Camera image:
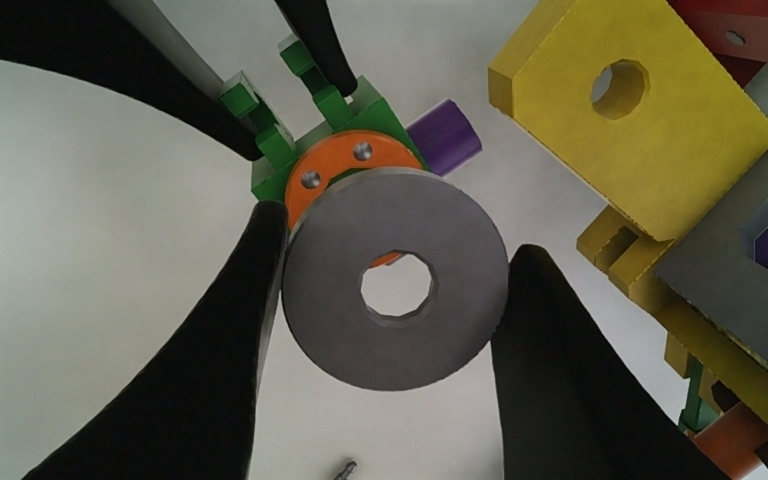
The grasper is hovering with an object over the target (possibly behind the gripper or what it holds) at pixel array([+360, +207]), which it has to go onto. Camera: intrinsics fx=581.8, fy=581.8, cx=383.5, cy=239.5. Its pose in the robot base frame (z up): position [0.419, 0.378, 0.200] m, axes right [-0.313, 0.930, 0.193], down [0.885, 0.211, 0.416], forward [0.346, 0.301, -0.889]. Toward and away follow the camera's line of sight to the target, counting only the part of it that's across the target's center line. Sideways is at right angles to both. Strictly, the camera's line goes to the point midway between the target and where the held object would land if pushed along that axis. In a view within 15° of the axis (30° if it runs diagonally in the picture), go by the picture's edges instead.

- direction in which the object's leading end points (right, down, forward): [-0.12, -0.27, 0.96]

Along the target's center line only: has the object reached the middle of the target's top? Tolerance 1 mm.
no
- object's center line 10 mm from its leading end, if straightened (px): (401, 295)
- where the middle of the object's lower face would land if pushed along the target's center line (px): (365, 213)

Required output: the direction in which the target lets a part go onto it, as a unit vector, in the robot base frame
[0.00, 0.00, -1.00]

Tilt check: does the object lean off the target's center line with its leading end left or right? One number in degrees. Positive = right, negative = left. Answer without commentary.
+0.8

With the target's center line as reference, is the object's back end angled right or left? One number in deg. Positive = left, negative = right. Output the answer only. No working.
+0.8

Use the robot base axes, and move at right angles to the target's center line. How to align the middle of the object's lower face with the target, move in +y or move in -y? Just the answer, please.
-y

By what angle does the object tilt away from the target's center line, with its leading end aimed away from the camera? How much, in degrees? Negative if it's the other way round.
+10.3

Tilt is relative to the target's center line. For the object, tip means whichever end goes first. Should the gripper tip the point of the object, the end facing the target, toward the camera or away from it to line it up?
Toward the camera

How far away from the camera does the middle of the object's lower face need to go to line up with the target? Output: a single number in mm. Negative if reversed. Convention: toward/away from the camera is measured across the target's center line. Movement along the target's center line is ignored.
-2.1

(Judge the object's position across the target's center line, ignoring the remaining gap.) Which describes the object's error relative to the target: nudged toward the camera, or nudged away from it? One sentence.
It's nudged away from the camera.

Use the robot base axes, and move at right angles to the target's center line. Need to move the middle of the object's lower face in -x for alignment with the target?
yes
